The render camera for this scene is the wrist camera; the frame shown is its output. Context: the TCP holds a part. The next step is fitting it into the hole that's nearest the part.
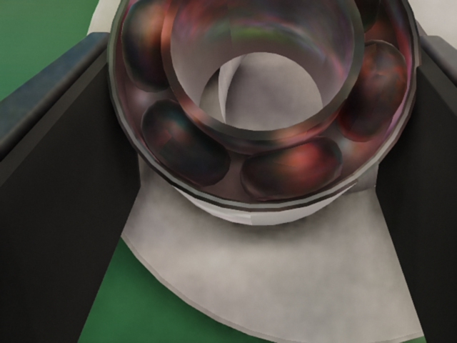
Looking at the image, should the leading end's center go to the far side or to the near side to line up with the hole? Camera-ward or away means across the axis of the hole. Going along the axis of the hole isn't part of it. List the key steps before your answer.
Leading end at (260, 113), hole at (328, 84)
Gap along the axis ≈ 2.7 mm
Pushed straight in, it lands at (260, 116)
Its miss has a component of 46.0 px to the near side
Scale that way ≈ 4.71 px/mm
Offset = 46.0 / 4.71 = 9.8 mm
So: Far side

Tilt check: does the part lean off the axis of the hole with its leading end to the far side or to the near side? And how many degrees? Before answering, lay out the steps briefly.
If it were straight, the part would be seen about 14° from end-on
It's seen about 15° from end-on
Its rear end leans 15 - 14 = 1° to the far side, so its leading end points to the near side
So: Near side, 1°

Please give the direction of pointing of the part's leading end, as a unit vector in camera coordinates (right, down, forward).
[0.05, 0.16, 0.99]

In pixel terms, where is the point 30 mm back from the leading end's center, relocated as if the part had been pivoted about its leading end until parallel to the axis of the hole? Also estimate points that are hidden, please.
(260, 63)
